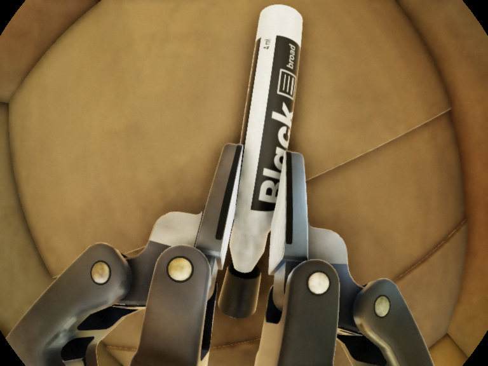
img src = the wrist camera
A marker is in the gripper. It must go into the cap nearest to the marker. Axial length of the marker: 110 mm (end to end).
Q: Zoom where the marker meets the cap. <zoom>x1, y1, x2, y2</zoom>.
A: <zoom>140, 170, 290, 320</zoom>
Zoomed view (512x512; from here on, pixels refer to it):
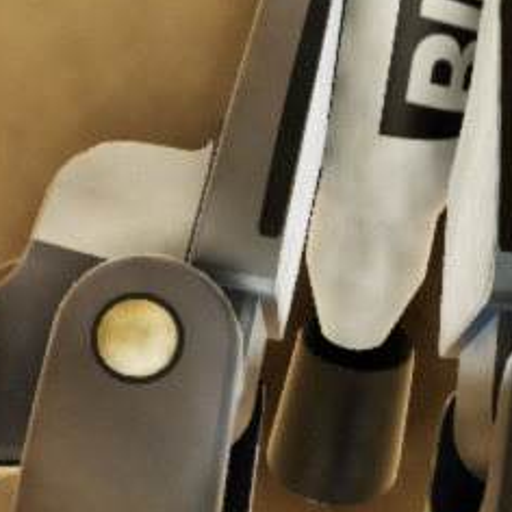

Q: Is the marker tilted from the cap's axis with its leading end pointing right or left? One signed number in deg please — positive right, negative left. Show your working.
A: Leading end at [353, 331]
30 mm back along its center line: [393, 103]
If it were straight, that would be at [396, 102]
The difference has a component of 2.5 px left
At about 8.97 px/mm, that's 2.5 / 8.97 = 0.3 mm
Its back end leans asin(0.3 / 30) = 1° that way, so its leading end points right
Answer: +1

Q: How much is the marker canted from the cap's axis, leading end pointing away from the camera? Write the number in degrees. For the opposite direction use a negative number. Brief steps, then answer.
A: Leading end at [353, 331]
30 mm back along its center line: [393, 103]
If it were straight, that would be at [396, 102]
The difference has a component of 1.2 px towards the camera
At about 1.82 px/mm, that's 1.2 / 1.82 = 0.7 mm
Its back end leans asin(0.7 / 30) = 1° that way, so its leading end points away from the camera
Answer: +1

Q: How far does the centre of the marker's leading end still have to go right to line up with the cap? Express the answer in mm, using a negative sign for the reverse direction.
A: +0.7

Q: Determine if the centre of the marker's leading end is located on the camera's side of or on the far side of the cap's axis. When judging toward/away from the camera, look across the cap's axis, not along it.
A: Camera's side

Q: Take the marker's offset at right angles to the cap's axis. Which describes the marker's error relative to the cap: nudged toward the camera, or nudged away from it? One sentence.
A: It's nudged toward the camera.
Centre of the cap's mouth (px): [357, 340]
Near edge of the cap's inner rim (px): [351, 371]
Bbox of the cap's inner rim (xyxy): [301, 312, 412, 373]
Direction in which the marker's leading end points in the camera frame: [-0.15, 0.98, 0.15]
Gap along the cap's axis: 2.9 mm
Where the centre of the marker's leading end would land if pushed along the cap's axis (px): [349, 350]
